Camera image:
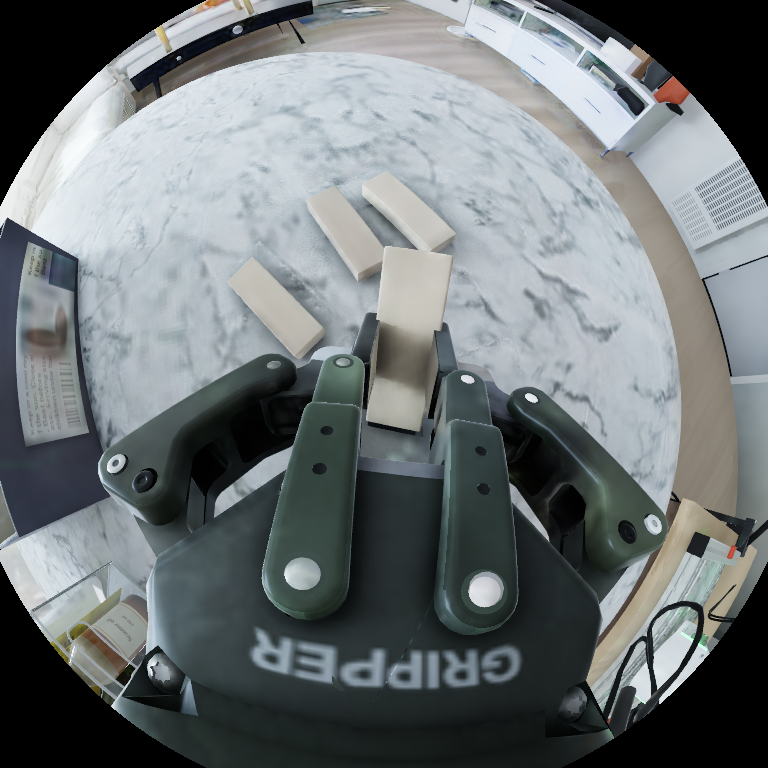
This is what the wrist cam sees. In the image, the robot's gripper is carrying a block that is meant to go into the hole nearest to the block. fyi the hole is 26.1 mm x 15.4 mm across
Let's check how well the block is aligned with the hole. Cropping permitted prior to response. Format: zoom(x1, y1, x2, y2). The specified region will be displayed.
zoom(300, 210, 560, 470)
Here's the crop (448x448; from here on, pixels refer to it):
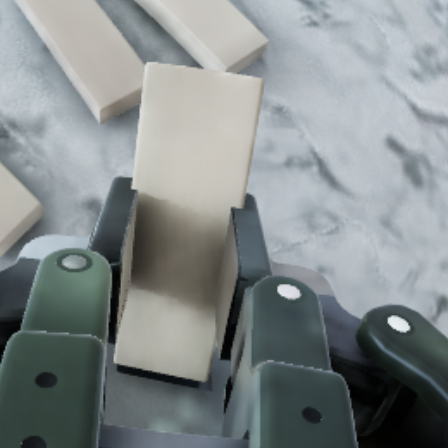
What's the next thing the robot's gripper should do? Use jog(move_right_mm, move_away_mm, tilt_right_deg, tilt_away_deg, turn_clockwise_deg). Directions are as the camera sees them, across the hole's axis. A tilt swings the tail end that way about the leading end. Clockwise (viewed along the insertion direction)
jog(0.7, 0.2, 6, 0, -9)
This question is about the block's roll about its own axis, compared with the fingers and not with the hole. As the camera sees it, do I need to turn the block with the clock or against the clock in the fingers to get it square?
against
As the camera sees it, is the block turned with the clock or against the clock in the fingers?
with
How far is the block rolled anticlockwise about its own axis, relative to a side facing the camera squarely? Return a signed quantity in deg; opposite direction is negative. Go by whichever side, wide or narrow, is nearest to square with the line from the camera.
-5
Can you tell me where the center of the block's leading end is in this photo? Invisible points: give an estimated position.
(164, 359)
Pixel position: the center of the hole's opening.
(165, 364)
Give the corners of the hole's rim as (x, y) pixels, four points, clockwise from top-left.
(121, 339), (209, 358), (212, 391), (116, 371)
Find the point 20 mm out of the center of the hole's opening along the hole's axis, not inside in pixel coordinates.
(184, 302)
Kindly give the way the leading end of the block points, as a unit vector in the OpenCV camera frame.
[-0.11, 0.88, 0.45]
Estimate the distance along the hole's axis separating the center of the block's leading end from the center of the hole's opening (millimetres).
1.7
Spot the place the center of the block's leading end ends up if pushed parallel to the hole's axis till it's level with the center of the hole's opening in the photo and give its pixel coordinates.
(162, 364)
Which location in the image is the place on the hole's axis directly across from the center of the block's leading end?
(166, 360)
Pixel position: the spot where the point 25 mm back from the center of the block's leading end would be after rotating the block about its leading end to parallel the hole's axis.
(188, 278)
